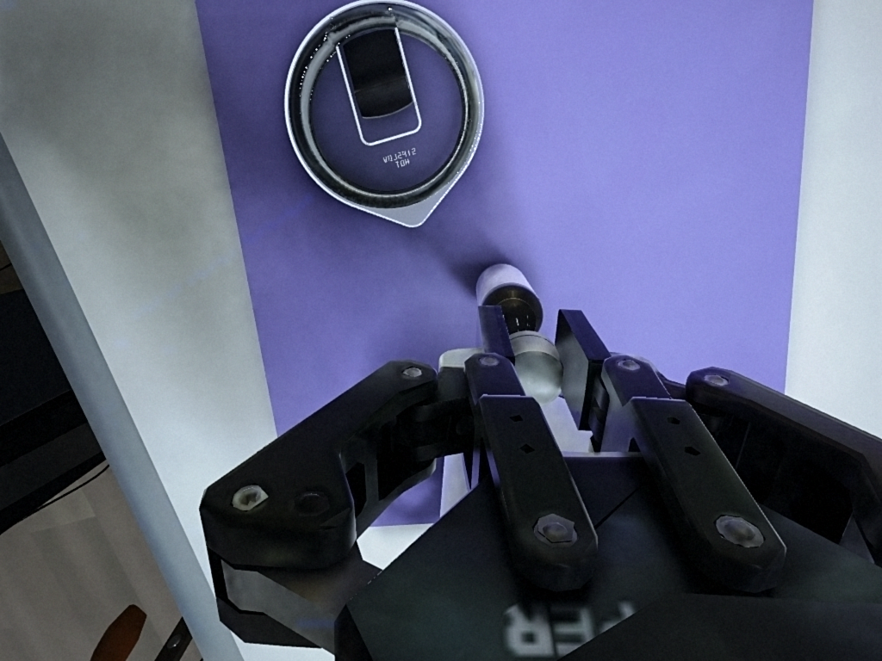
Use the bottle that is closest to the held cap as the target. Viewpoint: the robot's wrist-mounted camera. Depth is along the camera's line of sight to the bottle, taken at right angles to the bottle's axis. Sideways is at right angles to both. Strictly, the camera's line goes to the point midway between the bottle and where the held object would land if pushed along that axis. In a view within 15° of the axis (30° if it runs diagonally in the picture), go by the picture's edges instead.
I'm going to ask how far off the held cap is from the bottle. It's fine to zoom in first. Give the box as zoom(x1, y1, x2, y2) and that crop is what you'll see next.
zoom(480, 270, 620, 410)
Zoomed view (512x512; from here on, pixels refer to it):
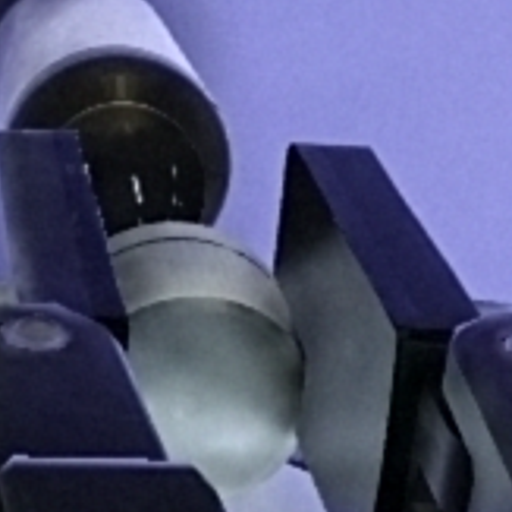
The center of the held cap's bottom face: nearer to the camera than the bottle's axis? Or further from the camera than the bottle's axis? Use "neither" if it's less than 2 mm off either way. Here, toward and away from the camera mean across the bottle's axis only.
Further
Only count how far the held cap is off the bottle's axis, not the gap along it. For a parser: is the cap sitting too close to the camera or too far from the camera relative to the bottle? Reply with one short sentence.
It is too far from the camera.
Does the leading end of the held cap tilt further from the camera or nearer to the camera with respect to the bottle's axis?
Nearer
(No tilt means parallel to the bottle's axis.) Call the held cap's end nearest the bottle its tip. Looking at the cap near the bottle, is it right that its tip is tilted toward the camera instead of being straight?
Yes
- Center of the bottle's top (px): (123, 191)
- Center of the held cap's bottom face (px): (163, 330)
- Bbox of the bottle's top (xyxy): [41, 111, 206, 270]
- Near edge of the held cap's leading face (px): (128, 227)
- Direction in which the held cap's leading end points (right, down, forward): [-0.01, -0.43, 0.90]
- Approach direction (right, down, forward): [0.05, -0.26, 0.96]
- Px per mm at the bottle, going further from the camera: 9.8
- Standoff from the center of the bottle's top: 20.5 mm
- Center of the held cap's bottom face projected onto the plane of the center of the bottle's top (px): (142, 265)
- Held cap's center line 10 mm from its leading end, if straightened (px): (176, 367)
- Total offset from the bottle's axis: 7.8 mm
